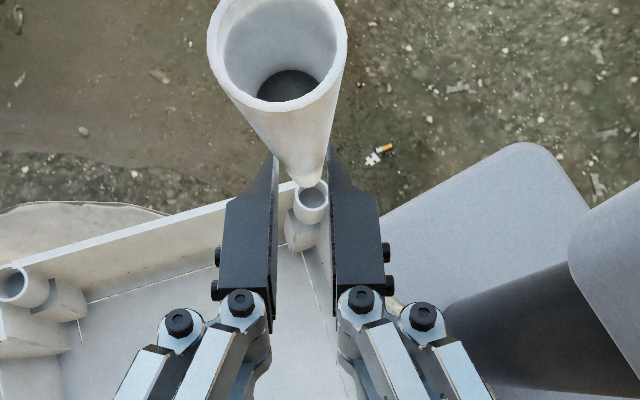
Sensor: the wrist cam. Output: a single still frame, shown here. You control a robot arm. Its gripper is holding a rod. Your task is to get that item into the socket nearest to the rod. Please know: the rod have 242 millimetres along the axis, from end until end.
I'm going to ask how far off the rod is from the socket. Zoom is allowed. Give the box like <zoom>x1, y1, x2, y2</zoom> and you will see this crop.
<zoom>260, 100, 400, 240</zoom>
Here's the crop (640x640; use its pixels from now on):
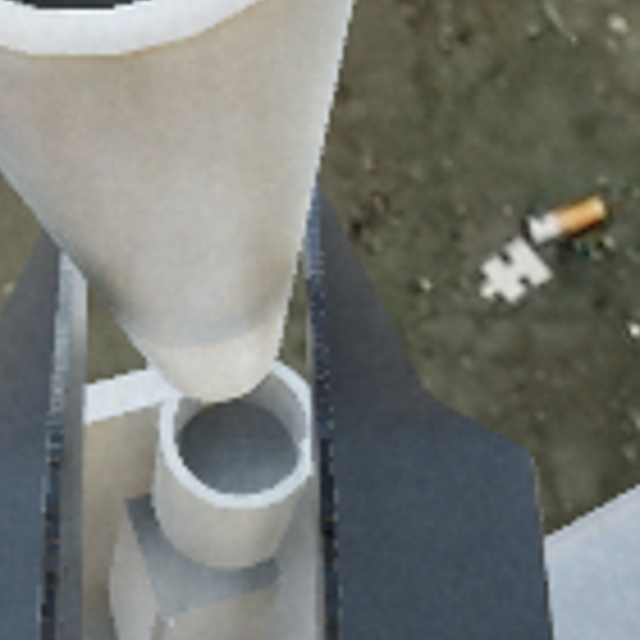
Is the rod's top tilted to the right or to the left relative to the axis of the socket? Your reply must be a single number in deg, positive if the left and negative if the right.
1
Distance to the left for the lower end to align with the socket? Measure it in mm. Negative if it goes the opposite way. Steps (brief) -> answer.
Lower end at (212, 333), socket at (240, 430)
Gap along the axis ≈ 20.8 mm
Pushed straight in, it lands at (205, 388)
Its miss has a component of 42.2 px to the left
Scale that way ≈ 8.95 px/mm
Offset = 42.2 / 8.95 = 4.7 mm
Answer: -4.7
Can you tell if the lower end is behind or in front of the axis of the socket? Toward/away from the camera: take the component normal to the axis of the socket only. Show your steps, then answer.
Lower end at (212, 333), socket at (240, 430)
Gap along the axis ≈ 20.8 mm
Pushed straight in, it lands at (205, 388)
Its miss has a component of 35.5 px away from the viewer
Scale that way ≈ 8.61 px/mm
Offset = 35.5 / 8.61 = 4.1 mm
Answer: Behind
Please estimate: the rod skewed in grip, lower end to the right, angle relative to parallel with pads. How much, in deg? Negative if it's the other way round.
0
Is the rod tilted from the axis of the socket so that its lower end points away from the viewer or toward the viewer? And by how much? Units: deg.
14° away
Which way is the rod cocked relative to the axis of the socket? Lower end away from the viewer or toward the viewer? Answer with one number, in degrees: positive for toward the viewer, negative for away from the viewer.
-14
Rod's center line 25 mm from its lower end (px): (209, 319)
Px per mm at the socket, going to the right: 9.0
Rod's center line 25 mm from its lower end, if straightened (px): (223, 257)
